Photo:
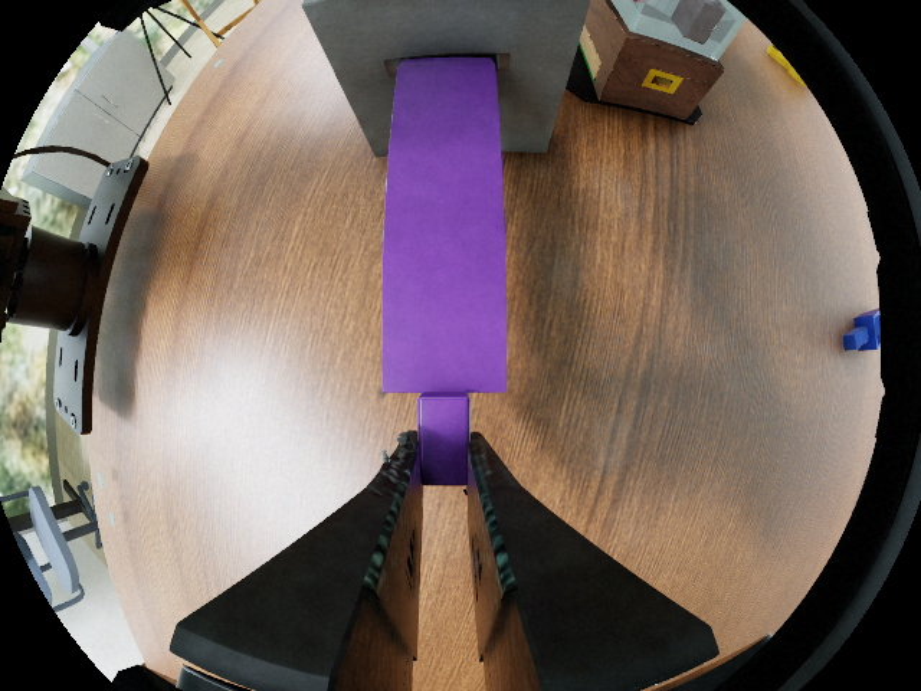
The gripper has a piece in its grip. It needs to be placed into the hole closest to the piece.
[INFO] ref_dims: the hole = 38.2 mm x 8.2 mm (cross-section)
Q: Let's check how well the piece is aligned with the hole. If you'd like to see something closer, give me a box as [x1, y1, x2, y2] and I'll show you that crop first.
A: [170, 0, 610, 440]
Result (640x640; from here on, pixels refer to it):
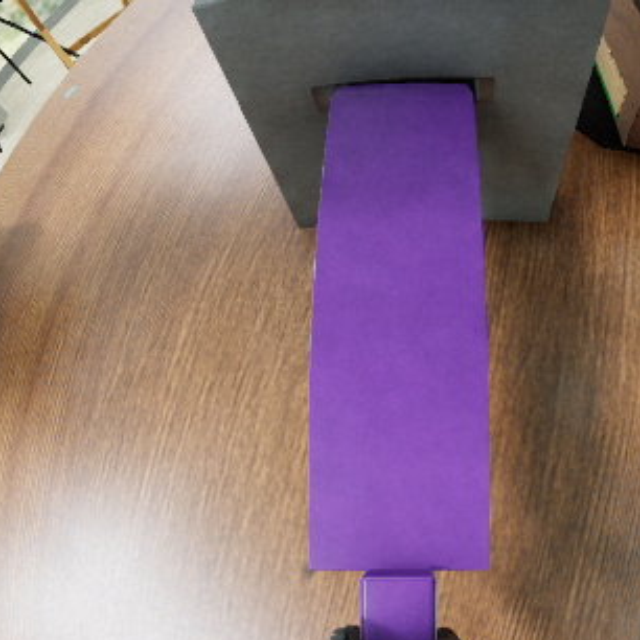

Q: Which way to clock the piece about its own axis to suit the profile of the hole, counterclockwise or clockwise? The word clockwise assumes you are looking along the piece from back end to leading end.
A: Counterclockwise

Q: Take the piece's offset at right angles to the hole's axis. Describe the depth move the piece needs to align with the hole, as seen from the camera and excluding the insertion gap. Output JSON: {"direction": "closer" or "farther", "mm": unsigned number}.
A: {"direction": "farther", "mm": 3.6}

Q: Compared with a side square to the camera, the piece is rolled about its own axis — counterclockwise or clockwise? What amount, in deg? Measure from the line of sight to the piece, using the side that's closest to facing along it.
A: 3° counterclockwise

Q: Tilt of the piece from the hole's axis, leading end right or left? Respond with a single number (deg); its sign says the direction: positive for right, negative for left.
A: 0

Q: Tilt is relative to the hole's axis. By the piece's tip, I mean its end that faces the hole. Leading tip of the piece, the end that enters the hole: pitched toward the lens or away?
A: Toward the lens

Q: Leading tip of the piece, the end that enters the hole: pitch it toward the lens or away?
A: Away
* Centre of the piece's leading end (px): (402, 85)
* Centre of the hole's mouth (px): (403, 91)
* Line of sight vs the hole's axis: 38°
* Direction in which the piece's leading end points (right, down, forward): [0.00, -1.00, -0.02]
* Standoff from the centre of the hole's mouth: 1.7 mm
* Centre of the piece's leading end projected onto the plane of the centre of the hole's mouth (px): (402, 81)
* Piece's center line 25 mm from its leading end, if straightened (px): (400, 148)
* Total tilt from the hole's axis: 5°
